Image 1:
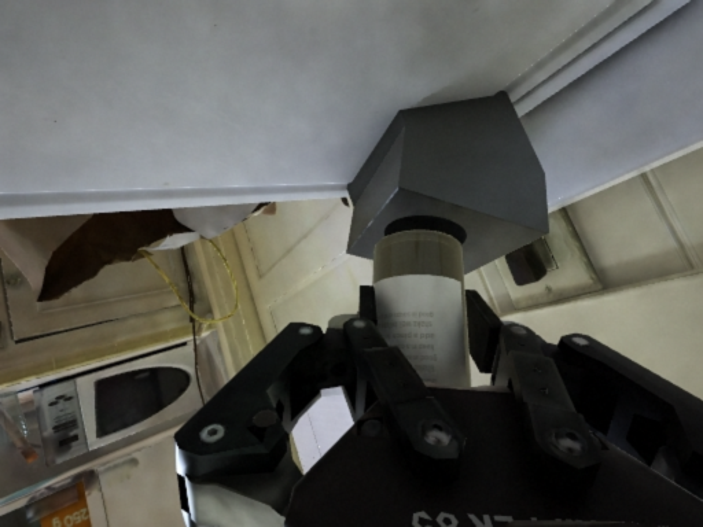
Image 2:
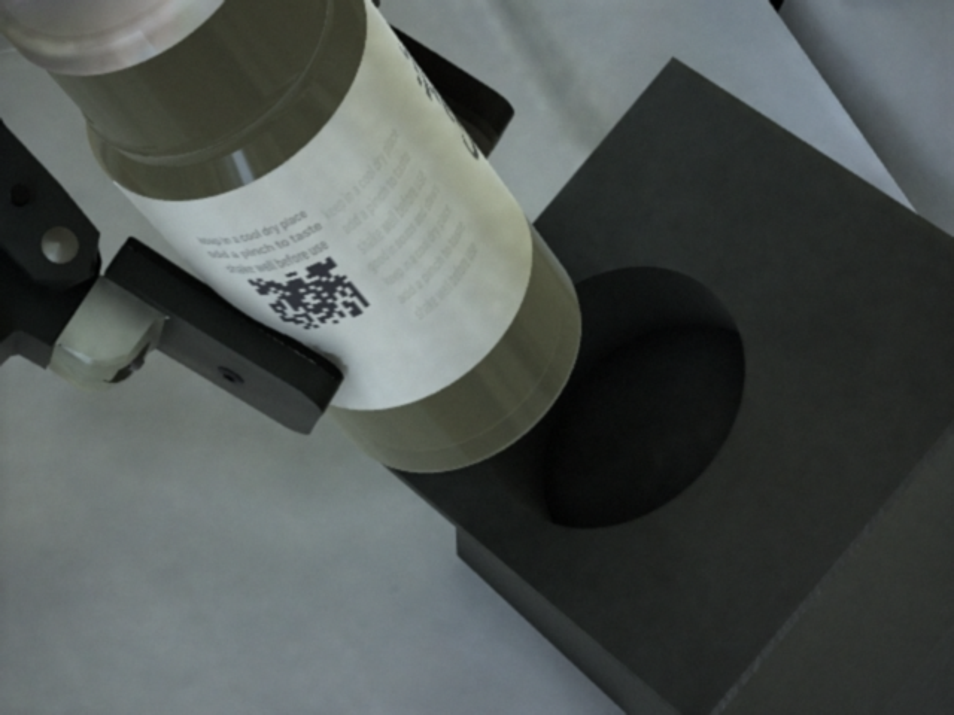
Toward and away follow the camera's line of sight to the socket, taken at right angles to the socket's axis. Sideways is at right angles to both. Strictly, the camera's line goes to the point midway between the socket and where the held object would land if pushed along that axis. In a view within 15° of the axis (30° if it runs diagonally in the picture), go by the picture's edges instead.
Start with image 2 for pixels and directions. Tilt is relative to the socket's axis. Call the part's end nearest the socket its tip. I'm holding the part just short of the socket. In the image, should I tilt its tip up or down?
Up
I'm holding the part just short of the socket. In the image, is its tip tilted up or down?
Down
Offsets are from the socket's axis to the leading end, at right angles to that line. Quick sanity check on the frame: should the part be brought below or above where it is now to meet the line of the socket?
Above
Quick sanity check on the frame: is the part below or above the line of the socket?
Below
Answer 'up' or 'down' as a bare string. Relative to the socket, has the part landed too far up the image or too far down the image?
down
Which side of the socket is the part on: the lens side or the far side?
the far side
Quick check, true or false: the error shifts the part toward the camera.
False
